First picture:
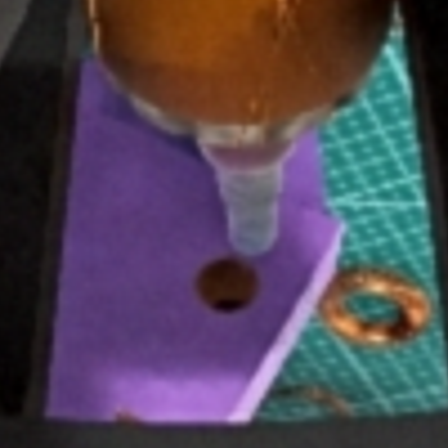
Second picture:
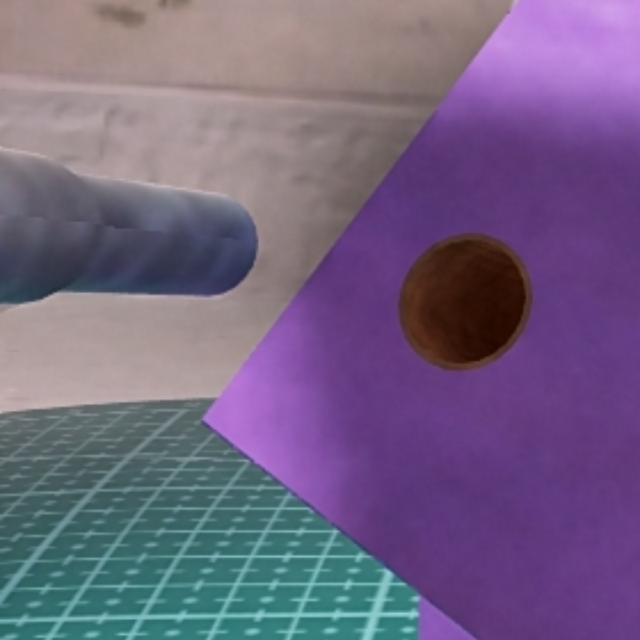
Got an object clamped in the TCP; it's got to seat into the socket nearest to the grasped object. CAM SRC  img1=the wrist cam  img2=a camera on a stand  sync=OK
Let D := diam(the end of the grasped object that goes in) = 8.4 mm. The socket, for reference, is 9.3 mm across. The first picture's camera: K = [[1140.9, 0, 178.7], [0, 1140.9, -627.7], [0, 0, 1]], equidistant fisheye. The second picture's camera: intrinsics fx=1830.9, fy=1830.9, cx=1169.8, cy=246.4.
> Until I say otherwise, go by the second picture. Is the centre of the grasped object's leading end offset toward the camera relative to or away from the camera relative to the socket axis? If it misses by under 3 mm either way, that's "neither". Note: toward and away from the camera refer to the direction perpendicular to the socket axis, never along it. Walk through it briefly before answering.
The second picture: leading end at x=218, y=245, socket at x=465, y=301
The first picture: leading end at x=253, y=238, socket at x=227, y=284
Let g be the gap along the axis, d the offset away from the second picture's camera, and s the offset downward in the second picture
s ≈ 1.4 mm
In the second picture it looks 14.6 mm out along the axis: 0.47 g + 0.88 d - 0.01 s = 14.6
In the first picture it looks 4.1 mm across the axis (right is positive): 0.97 d + 0.25 s = 4.1
Solving: g = 23.9 mm, d = 3.9 mm
=> away
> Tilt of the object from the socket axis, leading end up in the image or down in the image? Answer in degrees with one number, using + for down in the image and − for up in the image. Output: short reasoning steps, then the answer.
Leading end at x=218, y=245
10 mm back along its center line: x=110, y=235
If it were straight, that would be at x=111, y=212
The difference has a component of 22.8 px down in the image
At about 17.97 px/mm, that's 22.8 / 17.97 = 1.3 mm
Its back end leans asin(1.3 / 10) = 7° that way, so its leading end points up in the image
=> -7
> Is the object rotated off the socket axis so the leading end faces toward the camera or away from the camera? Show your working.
If it were straight, the object would be seen about 35° from end-on
It's seen about 33° from end-on
Its back end leans 35 - 33 = 2° toward the camera, so its leading end points away from the camera
=> away
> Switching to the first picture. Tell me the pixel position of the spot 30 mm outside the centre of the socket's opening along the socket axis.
x=222, y=230
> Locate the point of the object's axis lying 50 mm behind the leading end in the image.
x=243, y=53
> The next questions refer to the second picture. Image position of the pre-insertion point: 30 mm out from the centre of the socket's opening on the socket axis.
x=222, y=221
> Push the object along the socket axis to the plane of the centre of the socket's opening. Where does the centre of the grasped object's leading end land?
x=411, y=304
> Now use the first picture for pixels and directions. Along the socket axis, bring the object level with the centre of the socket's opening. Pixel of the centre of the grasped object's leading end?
x=253, y=280
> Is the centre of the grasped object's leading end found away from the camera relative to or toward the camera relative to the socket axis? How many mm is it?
away, 0.5 mm
